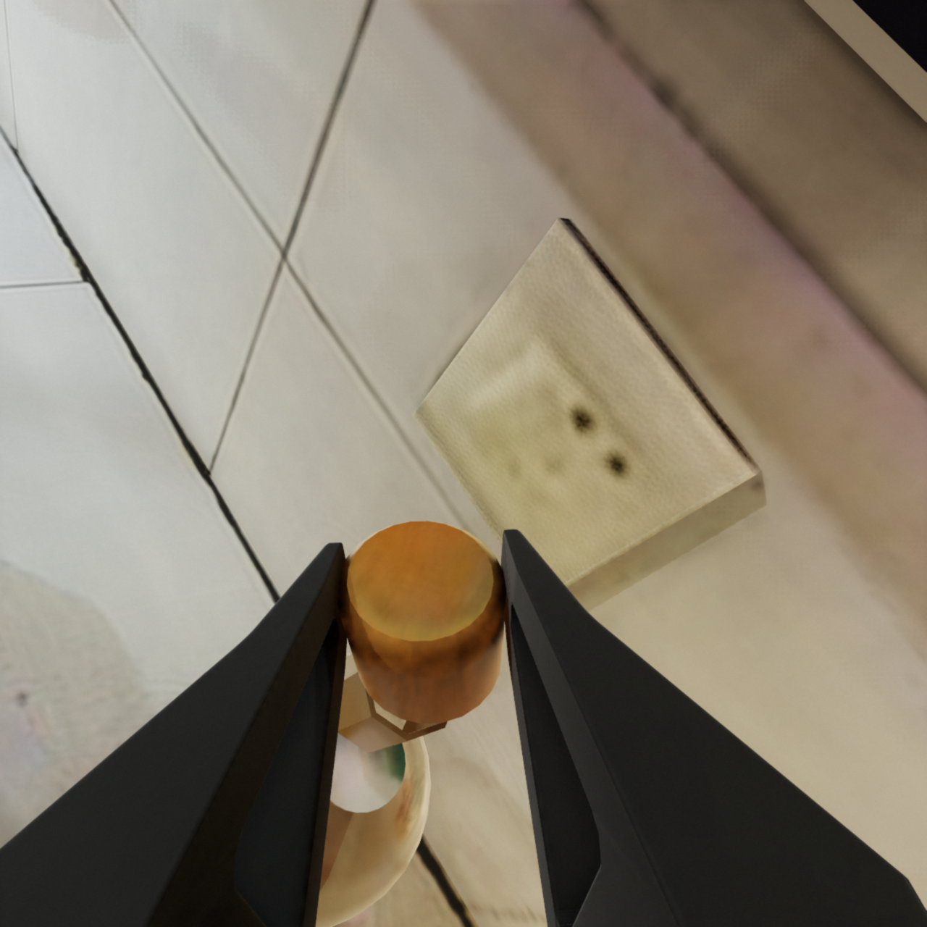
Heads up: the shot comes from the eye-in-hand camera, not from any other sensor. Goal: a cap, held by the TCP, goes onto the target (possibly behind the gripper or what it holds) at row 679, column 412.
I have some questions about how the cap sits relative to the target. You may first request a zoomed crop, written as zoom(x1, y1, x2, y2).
zoom(250, 500, 590, 840)
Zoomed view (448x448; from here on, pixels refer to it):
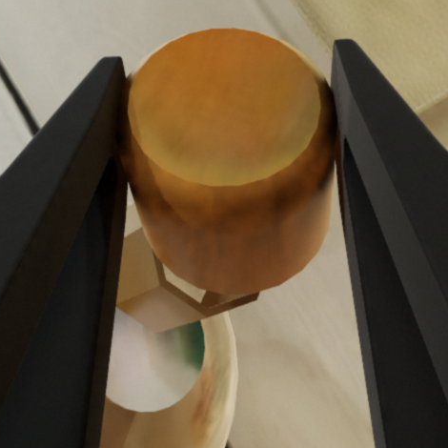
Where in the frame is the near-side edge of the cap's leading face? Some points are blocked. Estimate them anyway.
(152, 254)
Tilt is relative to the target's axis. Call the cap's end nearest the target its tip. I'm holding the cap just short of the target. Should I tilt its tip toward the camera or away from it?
Toward the camera.
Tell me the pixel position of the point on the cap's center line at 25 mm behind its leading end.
(235, 113)
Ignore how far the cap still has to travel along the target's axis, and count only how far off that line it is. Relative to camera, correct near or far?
Far
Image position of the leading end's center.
(236, 196)
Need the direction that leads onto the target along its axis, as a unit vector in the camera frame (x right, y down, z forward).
[-0.51, 0.50, 0.70]
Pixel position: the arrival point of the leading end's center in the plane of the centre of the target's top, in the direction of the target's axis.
(190, 222)
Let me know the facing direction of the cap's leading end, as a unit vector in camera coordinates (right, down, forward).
[-0.04, 0.75, 0.67]
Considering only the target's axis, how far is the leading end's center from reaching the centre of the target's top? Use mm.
19.6 mm
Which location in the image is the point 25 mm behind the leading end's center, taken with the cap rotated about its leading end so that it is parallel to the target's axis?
(312, 155)
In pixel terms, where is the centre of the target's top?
(214, 236)
